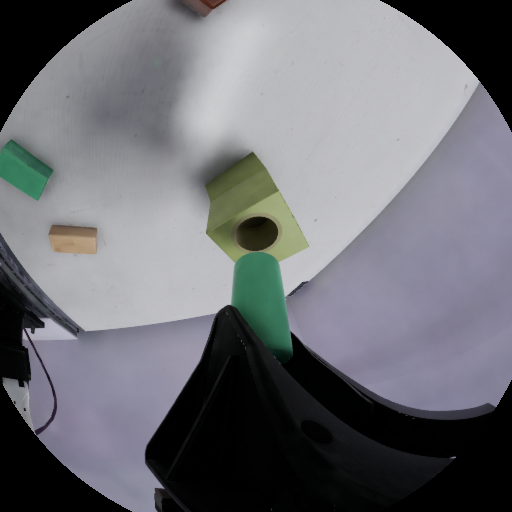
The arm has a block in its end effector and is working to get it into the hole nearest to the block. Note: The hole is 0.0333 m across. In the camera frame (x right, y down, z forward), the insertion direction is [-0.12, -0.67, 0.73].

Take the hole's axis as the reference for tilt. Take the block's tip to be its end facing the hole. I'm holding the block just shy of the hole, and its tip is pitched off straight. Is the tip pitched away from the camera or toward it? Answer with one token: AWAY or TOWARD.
AWAY
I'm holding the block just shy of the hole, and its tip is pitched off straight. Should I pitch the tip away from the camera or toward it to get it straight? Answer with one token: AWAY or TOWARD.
TOWARD
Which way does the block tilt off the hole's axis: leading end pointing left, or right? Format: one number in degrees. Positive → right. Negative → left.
5
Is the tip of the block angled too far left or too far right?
Too far right
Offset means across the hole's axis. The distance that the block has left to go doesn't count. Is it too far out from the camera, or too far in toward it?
Too far out from the camera, 3.4 mm.
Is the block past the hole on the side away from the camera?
Yes
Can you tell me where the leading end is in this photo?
[256, 268]
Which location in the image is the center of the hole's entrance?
[256, 234]
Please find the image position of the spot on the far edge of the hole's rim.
[259, 250]
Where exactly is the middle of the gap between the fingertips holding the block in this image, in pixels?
[264, 317]
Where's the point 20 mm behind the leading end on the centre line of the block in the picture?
[257, 291]
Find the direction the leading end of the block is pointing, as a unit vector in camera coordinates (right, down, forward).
[-0.02, -0.64, 0.77]
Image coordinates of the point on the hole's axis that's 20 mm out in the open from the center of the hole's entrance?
[260, 252]
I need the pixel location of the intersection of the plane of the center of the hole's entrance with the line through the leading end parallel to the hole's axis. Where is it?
[251, 239]
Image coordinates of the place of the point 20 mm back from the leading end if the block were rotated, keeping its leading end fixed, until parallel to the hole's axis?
[260, 292]
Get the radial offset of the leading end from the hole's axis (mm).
5.7 mm
